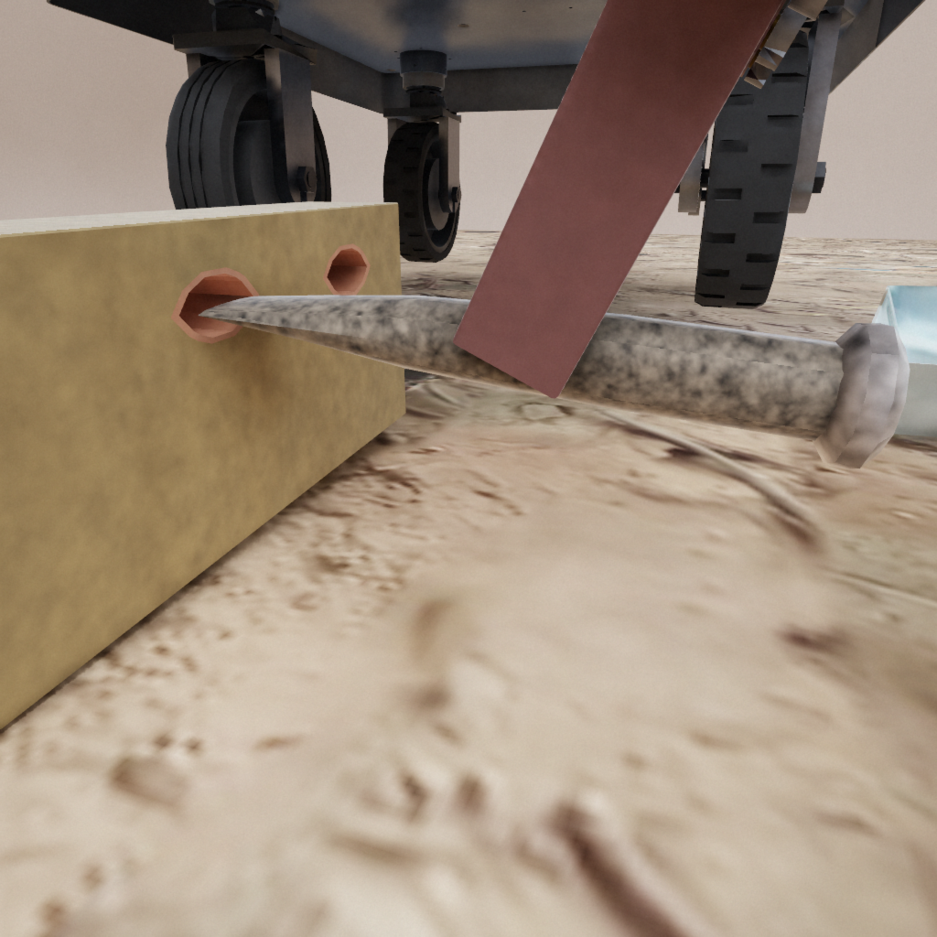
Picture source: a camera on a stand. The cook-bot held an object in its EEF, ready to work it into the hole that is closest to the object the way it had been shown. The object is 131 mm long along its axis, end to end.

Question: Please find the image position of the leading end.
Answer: (230, 305)
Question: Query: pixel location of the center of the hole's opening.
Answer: (218, 305)
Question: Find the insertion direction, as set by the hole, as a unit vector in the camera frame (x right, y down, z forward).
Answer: [-0.95, -0.12, 0.28]
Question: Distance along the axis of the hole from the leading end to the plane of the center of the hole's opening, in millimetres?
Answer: 3 mm
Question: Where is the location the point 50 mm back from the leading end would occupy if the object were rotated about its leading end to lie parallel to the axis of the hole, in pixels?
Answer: (450, 318)
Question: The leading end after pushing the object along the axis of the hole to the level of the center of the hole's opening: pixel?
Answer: (218, 304)
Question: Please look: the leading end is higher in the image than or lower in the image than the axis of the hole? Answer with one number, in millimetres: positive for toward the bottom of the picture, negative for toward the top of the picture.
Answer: 0
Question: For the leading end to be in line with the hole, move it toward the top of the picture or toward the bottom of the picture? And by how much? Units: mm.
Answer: 0 mm
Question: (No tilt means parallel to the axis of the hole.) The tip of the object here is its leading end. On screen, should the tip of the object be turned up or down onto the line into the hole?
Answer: down
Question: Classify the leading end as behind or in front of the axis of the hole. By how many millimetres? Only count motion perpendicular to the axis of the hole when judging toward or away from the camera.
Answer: 0 mm
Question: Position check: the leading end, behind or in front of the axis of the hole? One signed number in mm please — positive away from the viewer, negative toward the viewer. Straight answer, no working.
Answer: 0
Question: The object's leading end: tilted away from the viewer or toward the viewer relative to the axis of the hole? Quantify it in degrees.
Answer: toward, 4°
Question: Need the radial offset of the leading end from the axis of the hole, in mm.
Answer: 0 mm
